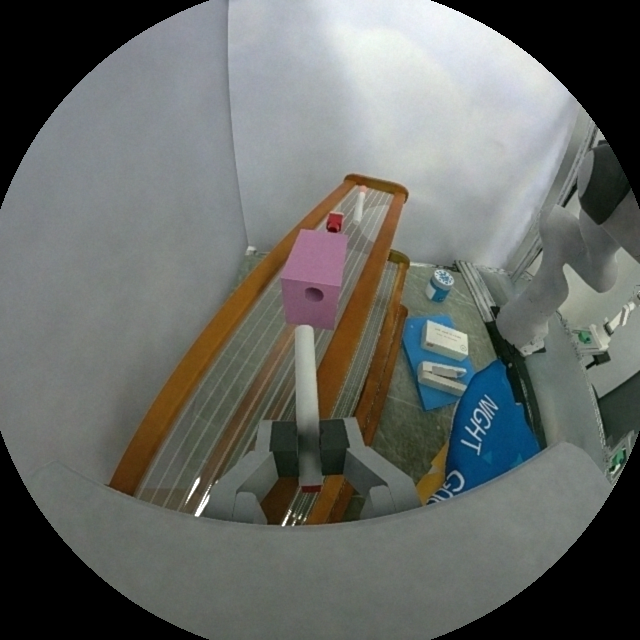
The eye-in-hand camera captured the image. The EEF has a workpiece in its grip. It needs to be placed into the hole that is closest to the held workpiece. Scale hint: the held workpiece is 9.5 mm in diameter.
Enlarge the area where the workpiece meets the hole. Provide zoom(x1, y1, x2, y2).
zoom(250, 250, 380, 380)
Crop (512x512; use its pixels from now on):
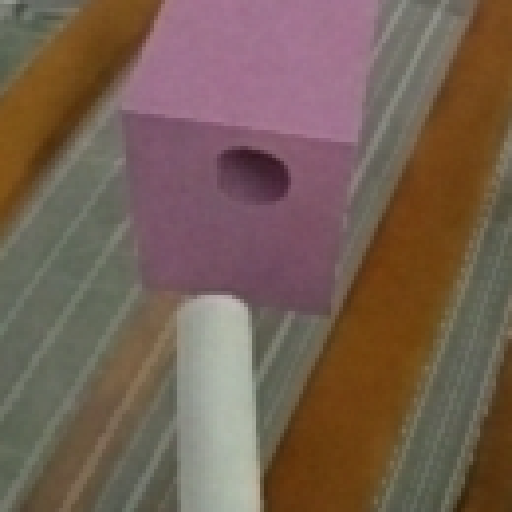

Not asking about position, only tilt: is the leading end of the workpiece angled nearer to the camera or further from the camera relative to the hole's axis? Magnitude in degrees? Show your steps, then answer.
If it were straight, the workpiece would be seen about 57° from end-on
It's seen about 54° from end-on
Its rear end leans 57 - 54 = 3° nearer to the camera, so its leading end points further from the camera
Answer: 3 degrees further
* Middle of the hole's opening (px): (250, 176)
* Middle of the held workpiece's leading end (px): (213, 316)
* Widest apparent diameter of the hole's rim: 83 px
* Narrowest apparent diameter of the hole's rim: 56 px
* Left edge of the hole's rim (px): (209, 166)
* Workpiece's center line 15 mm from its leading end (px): (216, 413)
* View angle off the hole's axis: 48 degrees
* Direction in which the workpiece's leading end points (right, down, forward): [-0.06, -0.78, 0.62]
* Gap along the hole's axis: 26.0 mm
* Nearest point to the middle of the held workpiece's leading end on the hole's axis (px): (215, 316)
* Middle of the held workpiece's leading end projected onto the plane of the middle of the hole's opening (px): (248, 176)
